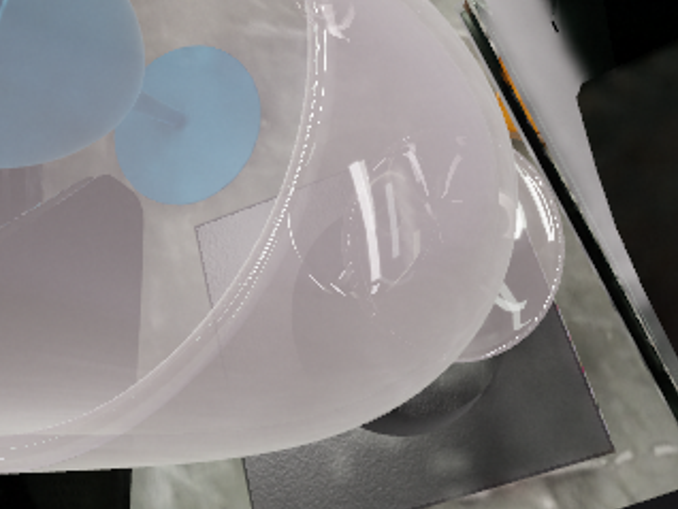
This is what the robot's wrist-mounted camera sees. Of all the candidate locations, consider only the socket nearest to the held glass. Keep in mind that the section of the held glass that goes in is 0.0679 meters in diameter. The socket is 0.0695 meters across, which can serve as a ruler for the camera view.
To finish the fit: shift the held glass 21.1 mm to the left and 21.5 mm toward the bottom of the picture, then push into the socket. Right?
Not yet. Tilt the held glass's rear end 5° to the right, pivoting on its leading end. Then make that move, and slide it straight in.
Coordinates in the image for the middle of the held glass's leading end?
(447, 238)
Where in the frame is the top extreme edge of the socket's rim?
(389, 201)
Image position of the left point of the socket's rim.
(291, 311)
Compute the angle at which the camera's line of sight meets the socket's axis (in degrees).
12°
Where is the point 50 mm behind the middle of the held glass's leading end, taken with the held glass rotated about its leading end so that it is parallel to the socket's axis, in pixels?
(419, 225)
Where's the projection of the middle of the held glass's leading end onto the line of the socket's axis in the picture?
(382, 314)
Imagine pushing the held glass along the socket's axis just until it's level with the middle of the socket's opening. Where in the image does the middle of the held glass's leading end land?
(454, 241)
